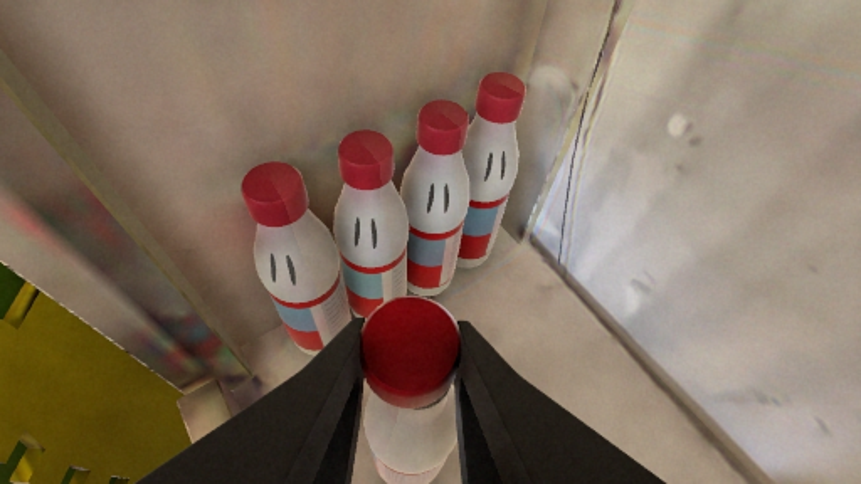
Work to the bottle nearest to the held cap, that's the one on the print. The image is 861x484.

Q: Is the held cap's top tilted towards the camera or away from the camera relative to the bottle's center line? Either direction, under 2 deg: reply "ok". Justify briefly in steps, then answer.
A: If it were straight, the held cap would be seen about 20° from end-on
It's seen about 15° from end-on
Its top leans 20 - 15 = 5° towards the camera, so its leading end points away from the camera
=> Towards
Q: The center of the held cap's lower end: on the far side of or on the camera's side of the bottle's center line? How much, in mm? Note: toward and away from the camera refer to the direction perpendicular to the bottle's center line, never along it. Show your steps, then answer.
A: Leading end at (410, 358), bottle at (418, 374)
Gap along the axis ≈ 24.9 mm
Pushed straight on, it lands at (408, 386)
Its miss has a component of 12.8 px towards the camera
Scale that way ≈ 3.23 px/mm
Offset = 12.8 / 3.23 = 4.0 mm
=> 4.0 mm to the camera's side
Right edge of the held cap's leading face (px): (458, 362)
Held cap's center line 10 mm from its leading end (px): (410, 347)
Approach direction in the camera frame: [-0.06, 0.57, 0.82]
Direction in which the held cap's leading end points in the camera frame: [-0.05, 0.49, 0.87]
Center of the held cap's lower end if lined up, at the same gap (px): (422, 344)
